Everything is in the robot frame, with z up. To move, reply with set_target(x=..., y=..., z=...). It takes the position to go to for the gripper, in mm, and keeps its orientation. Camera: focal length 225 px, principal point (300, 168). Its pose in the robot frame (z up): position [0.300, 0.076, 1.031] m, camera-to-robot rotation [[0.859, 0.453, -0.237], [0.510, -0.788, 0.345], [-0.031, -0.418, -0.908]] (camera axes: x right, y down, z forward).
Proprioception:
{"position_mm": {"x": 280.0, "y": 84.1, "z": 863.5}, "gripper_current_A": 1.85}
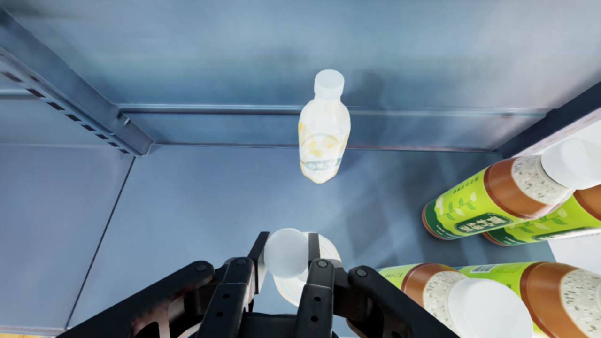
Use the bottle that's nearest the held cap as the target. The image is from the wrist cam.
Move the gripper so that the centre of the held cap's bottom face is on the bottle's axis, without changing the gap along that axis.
set_target(x=294.9, y=83.9, z=863.5)
